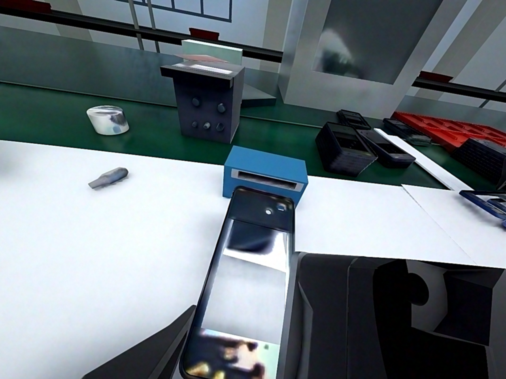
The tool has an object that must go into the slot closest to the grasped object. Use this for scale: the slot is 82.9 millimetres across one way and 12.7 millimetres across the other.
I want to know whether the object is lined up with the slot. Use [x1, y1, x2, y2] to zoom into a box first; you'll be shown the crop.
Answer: [170, 79, 470, 379]
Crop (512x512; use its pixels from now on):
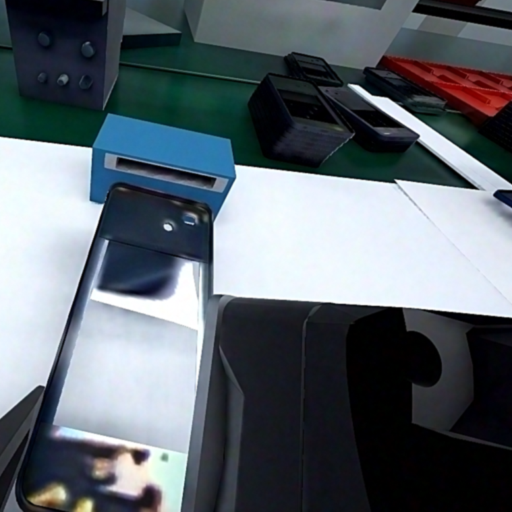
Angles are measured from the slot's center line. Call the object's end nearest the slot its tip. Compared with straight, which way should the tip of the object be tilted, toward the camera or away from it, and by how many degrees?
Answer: Away from the camera, 6°
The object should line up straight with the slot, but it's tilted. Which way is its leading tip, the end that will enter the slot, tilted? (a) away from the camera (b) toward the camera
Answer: b
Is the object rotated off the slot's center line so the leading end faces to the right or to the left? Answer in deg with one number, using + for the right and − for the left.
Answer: 1
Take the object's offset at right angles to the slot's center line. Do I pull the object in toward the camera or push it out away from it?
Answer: Push it out away from the camera, 3 mm.
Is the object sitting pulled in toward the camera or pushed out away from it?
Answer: Pulled in toward the camera, 3 mm.
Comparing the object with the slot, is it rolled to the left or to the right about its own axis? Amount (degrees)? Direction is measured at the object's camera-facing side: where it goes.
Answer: Right, 3°
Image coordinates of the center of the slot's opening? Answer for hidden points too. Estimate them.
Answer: (165, 173)
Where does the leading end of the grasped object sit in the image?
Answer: (162, 194)
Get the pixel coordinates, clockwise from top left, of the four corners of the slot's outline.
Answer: (116, 156), (217, 178), (212, 189), (115, 168)
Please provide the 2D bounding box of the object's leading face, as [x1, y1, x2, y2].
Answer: [116, 180, 208, 208]
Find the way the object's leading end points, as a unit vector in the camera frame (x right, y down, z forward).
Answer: [0.16, -0.73, 0.66]
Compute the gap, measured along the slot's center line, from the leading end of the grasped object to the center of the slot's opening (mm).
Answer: 29 mm
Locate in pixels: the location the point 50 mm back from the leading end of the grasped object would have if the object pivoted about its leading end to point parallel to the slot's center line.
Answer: (155, 249)
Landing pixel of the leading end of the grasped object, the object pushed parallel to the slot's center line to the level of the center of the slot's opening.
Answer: (165, 170)
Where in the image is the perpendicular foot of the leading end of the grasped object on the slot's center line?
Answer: (162, 197)
